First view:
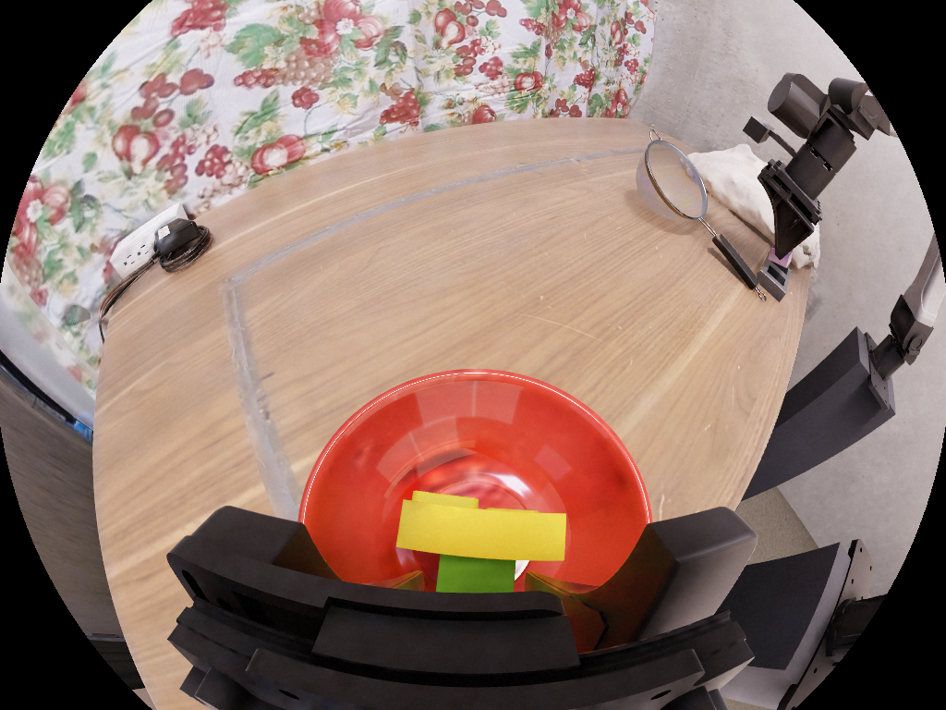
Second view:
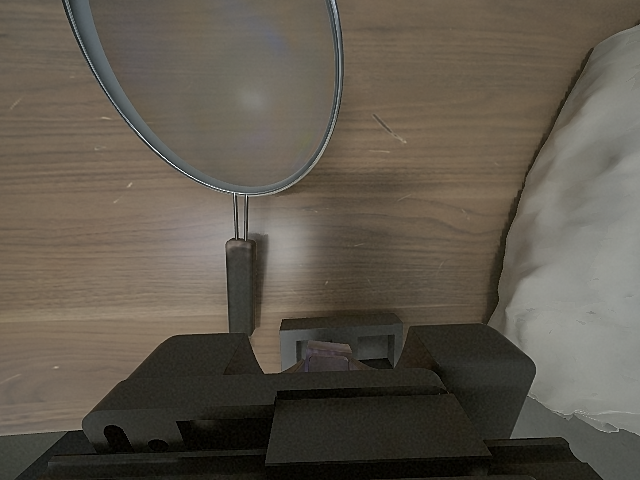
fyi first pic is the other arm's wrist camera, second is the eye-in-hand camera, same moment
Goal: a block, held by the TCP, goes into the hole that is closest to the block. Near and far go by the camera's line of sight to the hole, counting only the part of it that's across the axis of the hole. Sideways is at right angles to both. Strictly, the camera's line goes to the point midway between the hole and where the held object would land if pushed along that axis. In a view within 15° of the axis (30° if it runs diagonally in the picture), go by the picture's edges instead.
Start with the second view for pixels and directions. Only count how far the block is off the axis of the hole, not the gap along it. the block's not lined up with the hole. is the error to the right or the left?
to the right
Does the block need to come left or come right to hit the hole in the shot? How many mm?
Left, 9 mm
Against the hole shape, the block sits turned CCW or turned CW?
CW
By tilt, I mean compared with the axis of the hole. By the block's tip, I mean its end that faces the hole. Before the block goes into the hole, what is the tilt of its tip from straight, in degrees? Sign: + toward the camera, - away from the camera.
-19°
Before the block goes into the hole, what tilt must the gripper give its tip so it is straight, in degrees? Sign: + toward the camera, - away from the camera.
+19°
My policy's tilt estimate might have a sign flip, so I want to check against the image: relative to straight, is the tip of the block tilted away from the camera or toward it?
The tip is tilted away from the camera.
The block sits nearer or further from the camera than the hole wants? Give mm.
Nearer, 8 mm.
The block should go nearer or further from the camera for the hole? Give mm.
Further, 8 mm.
